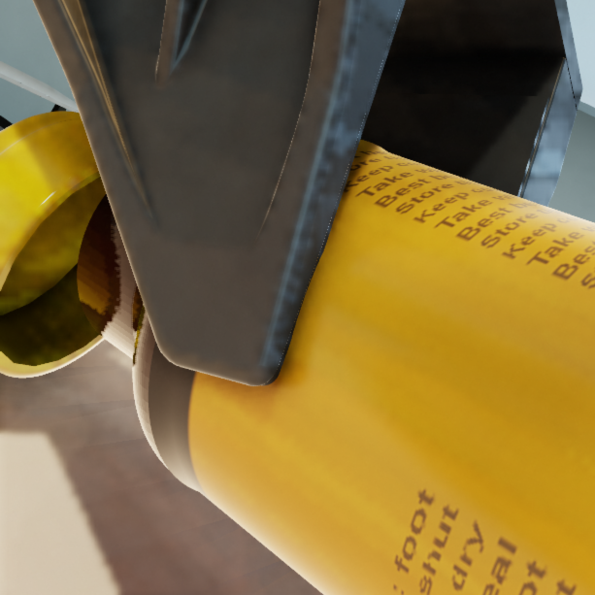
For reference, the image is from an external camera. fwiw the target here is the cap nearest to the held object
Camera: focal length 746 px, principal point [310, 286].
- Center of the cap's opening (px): [92, 269]
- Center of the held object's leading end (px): [173, 252]
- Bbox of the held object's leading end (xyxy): [76, 146, 252, 349]
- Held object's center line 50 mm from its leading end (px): [448, 406]
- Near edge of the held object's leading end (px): [102, 198]
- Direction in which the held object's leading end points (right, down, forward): [-0.73, -0.37, 0.57]
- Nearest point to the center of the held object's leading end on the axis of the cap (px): [134, 301]
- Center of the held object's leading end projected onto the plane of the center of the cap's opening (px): [131, 222]
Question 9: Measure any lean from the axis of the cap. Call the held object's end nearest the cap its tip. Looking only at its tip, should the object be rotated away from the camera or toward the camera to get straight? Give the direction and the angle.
Toward the camera, 20°
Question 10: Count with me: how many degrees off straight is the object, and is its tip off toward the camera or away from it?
20 degrees, away from the camera.
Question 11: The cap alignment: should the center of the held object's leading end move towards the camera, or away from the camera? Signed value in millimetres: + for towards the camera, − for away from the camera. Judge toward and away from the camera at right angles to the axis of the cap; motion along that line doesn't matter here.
+0.5
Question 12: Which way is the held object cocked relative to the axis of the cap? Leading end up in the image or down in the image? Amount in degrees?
Down, 4°
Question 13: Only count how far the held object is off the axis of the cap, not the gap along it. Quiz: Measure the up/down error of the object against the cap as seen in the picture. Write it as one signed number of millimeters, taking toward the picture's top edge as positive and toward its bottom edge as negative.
+9.4 mm
